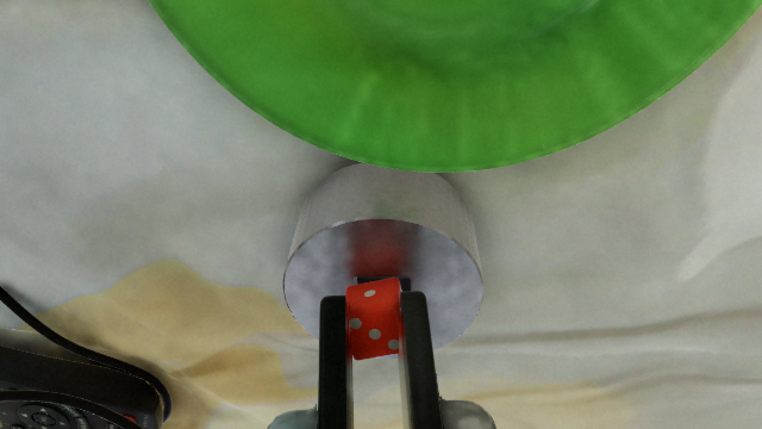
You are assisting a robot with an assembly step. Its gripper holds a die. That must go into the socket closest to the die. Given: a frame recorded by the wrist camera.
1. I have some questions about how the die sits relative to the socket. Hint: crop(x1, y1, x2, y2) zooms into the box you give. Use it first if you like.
crop(310, 240, 430, 360)
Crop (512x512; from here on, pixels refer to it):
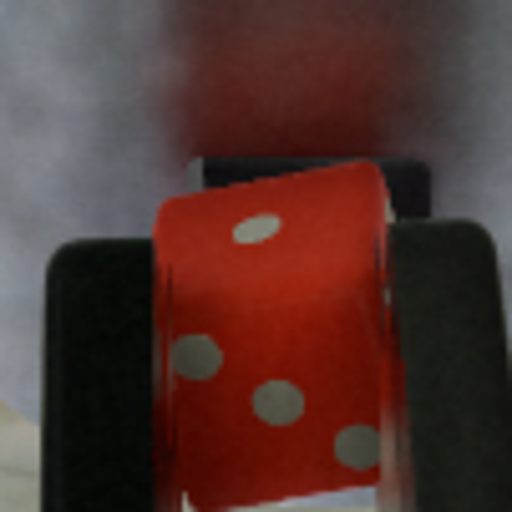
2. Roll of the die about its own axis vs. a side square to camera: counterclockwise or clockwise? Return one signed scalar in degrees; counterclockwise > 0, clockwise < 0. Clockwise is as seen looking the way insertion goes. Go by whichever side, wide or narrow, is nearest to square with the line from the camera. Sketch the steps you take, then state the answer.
Across its leading end, its midline runs from (184, 291) to (405, 249)
Square to the camera, that would run from (181, 256) to (407, 285)
So it's rolled about 20° counterclockwise
Final answer: +20
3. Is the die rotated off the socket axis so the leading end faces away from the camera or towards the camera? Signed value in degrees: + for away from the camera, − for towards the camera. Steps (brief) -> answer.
If it were straight, the die would be seen about 47° from end-on
It's seen about 31° from end-on
Its rear end leans 47 - 31 = 16° towards the camera, so its leading end points away from the camera
Final answer: +16
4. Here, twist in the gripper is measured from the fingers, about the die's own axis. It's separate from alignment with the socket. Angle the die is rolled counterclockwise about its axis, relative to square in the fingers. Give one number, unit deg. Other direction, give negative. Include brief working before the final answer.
Across its leading end, its midline runs from (184, 291) to (405, 249)
Square in the fingers, that would run from (180, 269) to (408, 272)
So it's rolled about 13° counterclockwise
Final answer: +13
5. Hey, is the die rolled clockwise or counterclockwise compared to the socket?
counterclockwise
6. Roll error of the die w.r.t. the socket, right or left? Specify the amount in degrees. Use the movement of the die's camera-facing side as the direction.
left, 14°
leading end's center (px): (294, 270)
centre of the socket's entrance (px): (310, 244)
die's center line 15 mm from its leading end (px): (278, 397)
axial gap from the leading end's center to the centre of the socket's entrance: 2.3 mm
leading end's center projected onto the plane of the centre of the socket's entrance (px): (295, 245)
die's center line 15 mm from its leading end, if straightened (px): (283, 450)
